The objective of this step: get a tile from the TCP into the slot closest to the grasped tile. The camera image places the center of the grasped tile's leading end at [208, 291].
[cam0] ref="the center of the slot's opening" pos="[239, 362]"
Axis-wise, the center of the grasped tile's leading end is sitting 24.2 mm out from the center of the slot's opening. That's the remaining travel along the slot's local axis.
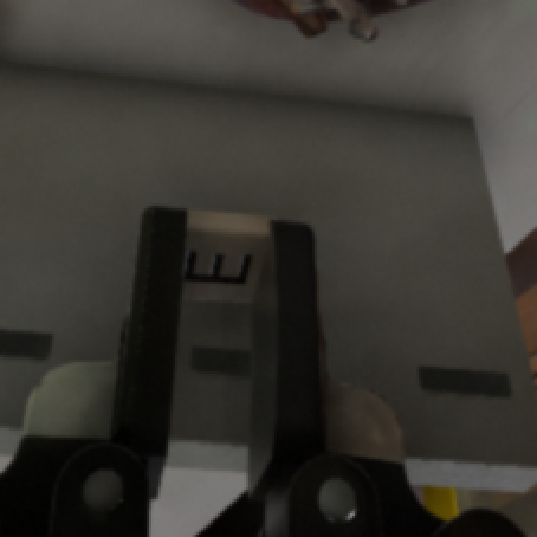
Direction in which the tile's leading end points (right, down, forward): [-0.15, 0.77, 0.62]
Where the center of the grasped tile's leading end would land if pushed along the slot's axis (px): [191, 348]
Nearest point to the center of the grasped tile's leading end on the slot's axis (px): [261, 306]
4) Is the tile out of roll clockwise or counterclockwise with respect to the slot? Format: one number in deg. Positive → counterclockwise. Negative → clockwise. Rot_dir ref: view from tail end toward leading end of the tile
2
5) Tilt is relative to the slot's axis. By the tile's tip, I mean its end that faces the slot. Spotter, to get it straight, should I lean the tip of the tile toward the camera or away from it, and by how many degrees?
Away from the camera, 7°
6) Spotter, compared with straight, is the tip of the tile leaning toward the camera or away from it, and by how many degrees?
Toward the camera, 7°
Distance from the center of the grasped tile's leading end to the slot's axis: 10.0 mm
